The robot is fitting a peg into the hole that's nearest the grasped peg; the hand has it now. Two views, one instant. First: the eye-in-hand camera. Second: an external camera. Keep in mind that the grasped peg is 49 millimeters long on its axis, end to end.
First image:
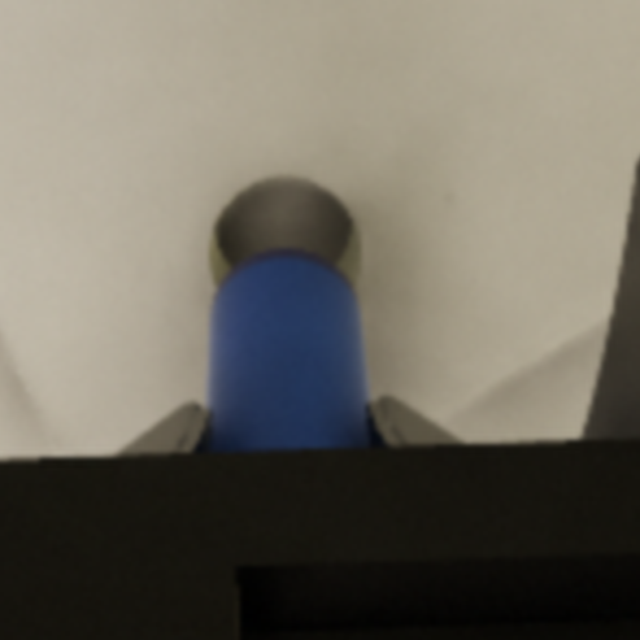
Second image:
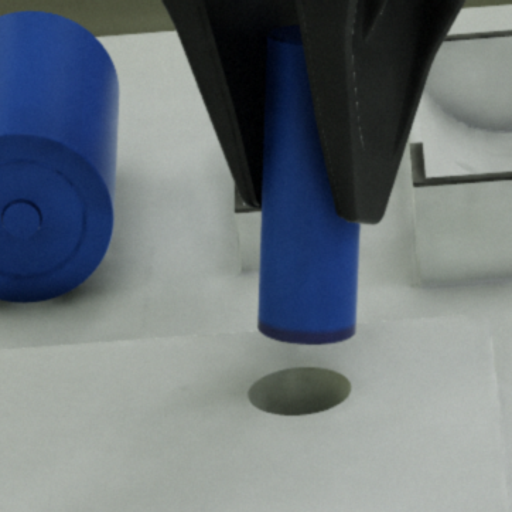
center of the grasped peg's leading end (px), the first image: (285, 316)
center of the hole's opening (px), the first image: (285, 254)
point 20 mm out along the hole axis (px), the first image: (289, 319)
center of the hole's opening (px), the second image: (299, 390)
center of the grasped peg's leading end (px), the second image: (306, 332)
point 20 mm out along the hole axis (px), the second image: (290, 280)
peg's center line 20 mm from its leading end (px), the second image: (311, 213)
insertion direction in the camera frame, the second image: [0.09, 0.88, 0.46]
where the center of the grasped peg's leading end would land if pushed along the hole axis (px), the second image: (310, 381)
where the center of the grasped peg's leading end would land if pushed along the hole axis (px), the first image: (283, 287)
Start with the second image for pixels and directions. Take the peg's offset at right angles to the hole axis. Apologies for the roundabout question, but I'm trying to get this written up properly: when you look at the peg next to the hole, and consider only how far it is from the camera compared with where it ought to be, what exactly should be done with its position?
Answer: Move it closer to the camera
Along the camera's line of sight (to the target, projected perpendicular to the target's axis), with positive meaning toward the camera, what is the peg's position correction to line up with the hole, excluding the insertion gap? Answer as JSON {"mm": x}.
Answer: {"mm": 3.0}
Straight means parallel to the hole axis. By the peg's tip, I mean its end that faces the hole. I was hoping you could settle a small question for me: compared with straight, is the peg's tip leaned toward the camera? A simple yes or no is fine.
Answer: Yes
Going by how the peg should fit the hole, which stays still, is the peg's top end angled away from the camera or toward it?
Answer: The top end is angled 11 degrees away from the camera.
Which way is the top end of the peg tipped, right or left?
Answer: It's tipped right.
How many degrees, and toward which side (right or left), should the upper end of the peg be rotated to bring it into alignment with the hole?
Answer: 7° to the left
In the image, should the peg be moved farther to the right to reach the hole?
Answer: No
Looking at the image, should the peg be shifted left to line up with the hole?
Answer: Yes
